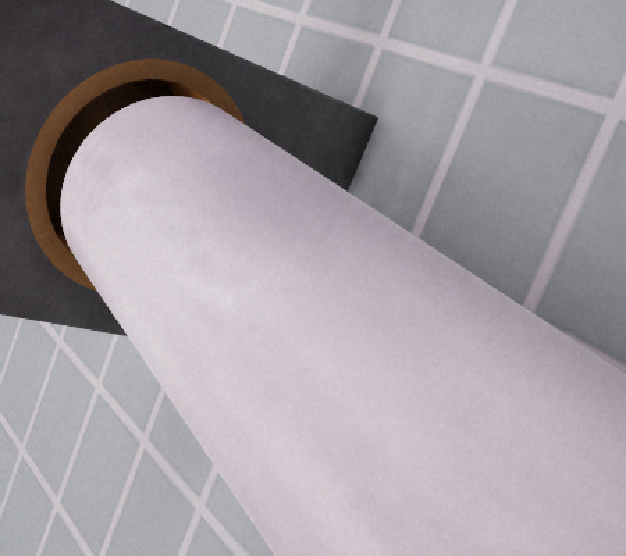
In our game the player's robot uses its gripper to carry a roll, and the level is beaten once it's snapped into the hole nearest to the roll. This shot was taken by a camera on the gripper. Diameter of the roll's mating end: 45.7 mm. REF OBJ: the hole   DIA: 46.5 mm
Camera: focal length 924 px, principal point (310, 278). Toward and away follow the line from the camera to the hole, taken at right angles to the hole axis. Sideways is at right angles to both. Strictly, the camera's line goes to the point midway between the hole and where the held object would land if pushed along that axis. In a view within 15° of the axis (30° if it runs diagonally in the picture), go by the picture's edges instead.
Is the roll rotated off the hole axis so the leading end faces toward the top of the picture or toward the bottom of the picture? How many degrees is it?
4.5° up

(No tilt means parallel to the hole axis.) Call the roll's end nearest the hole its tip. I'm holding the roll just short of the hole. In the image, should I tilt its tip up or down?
Down

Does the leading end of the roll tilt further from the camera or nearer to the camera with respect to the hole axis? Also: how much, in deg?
5.0° further

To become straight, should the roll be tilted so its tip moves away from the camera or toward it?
It should be tilted so its tip moves toward the camera.
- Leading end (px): (164, 198)
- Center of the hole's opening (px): (146, 182)
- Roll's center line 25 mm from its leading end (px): (206, 239)
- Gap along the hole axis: 10 mm
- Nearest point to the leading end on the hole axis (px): (166, 196)
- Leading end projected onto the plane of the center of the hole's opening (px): (144, 184)
